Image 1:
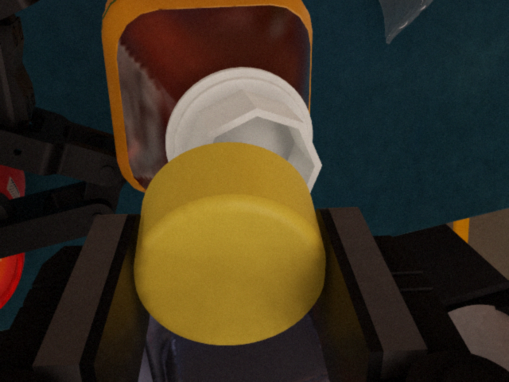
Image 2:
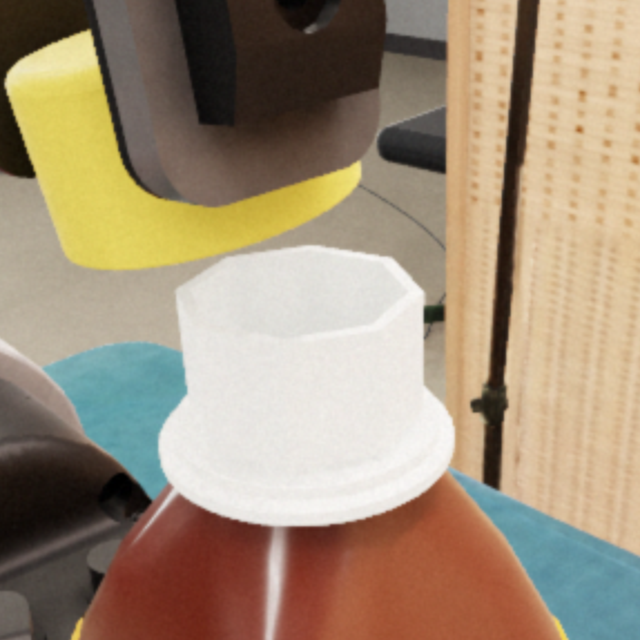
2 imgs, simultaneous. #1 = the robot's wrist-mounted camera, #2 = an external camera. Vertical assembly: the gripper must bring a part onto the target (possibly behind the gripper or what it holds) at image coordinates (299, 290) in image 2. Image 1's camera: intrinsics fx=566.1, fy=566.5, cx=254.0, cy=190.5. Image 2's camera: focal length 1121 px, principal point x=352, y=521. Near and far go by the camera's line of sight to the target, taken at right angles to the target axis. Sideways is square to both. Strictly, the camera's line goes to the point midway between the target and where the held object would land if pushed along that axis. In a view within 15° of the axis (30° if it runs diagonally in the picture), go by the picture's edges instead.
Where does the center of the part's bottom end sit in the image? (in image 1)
x=227, y=217

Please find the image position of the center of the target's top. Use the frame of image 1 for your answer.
x=258, y=172

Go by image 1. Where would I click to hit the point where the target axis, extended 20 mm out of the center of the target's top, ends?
x=286, y=220

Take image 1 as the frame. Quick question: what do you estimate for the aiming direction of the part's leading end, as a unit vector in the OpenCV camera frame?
[-0.07, -0.54, 0.84]

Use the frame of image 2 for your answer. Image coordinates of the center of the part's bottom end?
x=212, y=208

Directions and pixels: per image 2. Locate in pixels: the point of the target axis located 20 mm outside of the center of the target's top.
x=287, y=87

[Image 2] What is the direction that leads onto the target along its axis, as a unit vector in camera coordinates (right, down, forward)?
[0.03, 0.82, 0.56]

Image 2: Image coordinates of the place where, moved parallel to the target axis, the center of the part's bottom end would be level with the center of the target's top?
x=219, y=281

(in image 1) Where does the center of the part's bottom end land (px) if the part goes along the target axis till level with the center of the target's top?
x=220, y=198

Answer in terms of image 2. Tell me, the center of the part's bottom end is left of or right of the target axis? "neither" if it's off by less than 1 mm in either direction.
Left

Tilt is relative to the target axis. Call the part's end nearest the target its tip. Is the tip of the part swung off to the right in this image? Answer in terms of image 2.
Yes.

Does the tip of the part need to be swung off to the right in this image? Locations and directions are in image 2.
No.

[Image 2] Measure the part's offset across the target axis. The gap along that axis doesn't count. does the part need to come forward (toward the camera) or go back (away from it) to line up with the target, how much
forward, 3.6 mm

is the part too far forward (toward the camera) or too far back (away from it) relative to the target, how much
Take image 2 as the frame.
too far back, 3.6 mm

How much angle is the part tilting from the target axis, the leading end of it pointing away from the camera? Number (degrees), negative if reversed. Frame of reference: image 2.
-3

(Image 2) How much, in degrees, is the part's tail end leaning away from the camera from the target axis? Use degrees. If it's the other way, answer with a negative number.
3

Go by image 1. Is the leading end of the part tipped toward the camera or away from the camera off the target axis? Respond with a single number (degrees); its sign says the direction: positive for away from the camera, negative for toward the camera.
-4
